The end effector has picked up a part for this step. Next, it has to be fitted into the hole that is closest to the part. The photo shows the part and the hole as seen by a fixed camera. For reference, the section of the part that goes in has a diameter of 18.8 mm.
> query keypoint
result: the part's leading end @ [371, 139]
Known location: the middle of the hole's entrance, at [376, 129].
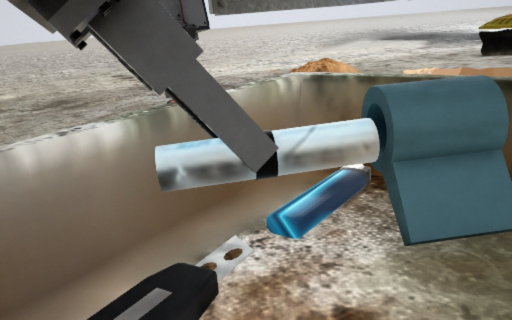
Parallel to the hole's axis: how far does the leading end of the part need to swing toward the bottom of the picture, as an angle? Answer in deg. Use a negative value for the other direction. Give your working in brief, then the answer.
Leading end at [371, 139]
50 mm back along its center line: [255, 156]
If it were straight, that would be at [254, 153]
The difference has a component of 3.6 px toward the bottom of the picture
At about 2.43 px/mm, that's 3.6 / 2.43 = 1.5 mm
Its back end leans asin(1.5 / 50) = 2° that way, so its leading end points toward the top of the picture
Answer: 2
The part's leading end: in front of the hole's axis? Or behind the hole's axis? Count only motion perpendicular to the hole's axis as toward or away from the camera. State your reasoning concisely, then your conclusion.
Leading end at [371, 139], hole at [376, 129]
Gap along the axis ≈ 0.9 mm
Pushed straight in, it lands at [373, 139]
Its miss has a component of 3.7 px away from the viewer
Scale that way ≈ 0.87 px/mm
Offset = 3.7 / 0.87 = 4.3 mm
Answer: behind
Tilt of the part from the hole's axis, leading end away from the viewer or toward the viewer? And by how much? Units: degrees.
toward, 1°
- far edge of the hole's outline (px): [367, 130]
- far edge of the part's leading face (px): [364, 140]
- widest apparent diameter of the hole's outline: 53 px
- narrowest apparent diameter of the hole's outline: 20 px
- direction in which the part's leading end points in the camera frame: [0.99, -0.14, 0.09]
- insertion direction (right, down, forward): [0.99, -0.11, 0.11]
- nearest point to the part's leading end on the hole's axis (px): [374, 129]
